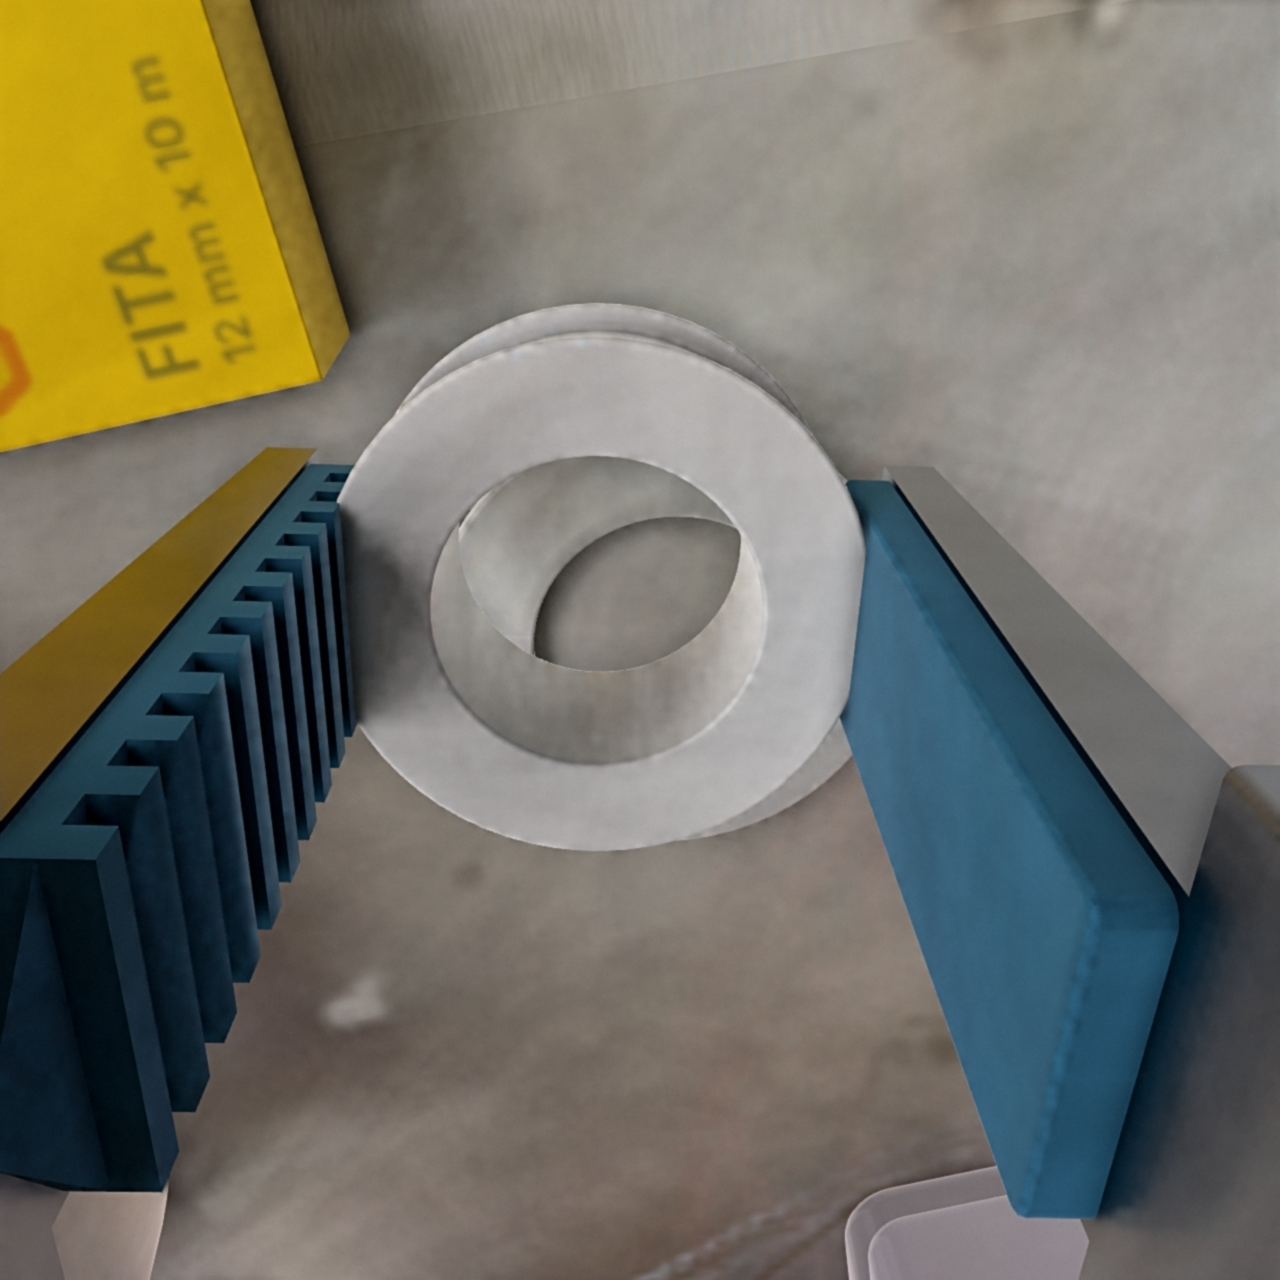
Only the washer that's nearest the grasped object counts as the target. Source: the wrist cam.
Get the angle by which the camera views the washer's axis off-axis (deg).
26
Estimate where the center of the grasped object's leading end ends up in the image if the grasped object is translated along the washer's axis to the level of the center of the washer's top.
(576, 452)
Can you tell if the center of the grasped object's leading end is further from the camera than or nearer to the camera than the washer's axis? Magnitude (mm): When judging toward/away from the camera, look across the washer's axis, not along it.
24.0 mm nearer
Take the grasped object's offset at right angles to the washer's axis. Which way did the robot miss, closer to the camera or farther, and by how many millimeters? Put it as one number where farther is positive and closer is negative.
-24.0 mm
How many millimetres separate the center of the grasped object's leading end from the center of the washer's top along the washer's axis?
27.5 mm
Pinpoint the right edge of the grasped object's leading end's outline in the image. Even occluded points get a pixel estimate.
(828, 479)
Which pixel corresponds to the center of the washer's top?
(673, 648)
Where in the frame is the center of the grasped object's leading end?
(600, 543)
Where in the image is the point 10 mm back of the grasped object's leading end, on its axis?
(598, 589)
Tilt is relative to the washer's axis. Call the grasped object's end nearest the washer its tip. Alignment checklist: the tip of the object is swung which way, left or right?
right
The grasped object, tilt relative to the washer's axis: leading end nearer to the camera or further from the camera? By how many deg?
2° further
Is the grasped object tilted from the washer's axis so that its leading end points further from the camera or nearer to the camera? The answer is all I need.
further
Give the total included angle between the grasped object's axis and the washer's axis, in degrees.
6
